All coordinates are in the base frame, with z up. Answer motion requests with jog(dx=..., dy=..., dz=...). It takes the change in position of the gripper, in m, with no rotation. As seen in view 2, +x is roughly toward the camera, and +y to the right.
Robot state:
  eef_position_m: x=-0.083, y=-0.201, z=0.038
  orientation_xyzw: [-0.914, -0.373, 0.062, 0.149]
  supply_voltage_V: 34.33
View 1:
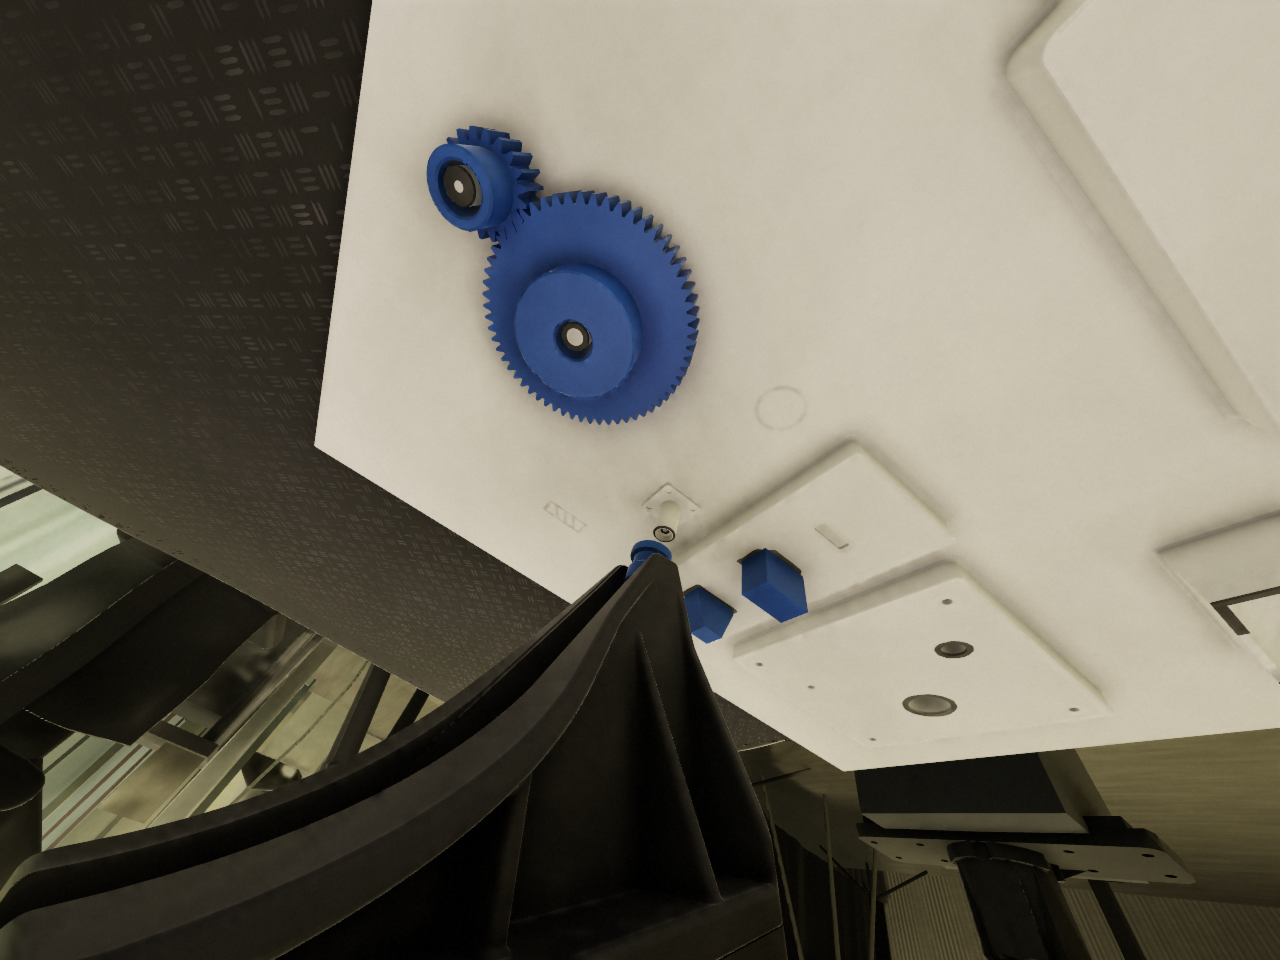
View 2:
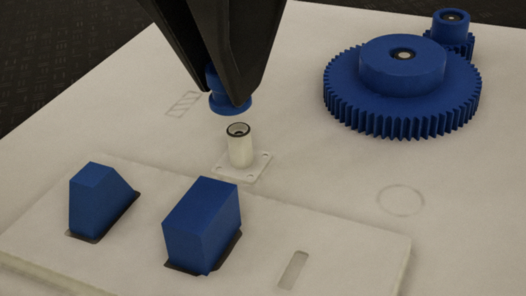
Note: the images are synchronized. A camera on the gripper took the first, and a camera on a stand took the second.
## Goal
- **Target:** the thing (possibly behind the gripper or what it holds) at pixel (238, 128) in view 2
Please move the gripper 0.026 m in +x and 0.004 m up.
jog(dx=0.026, dy=0.000, dz=0.004)
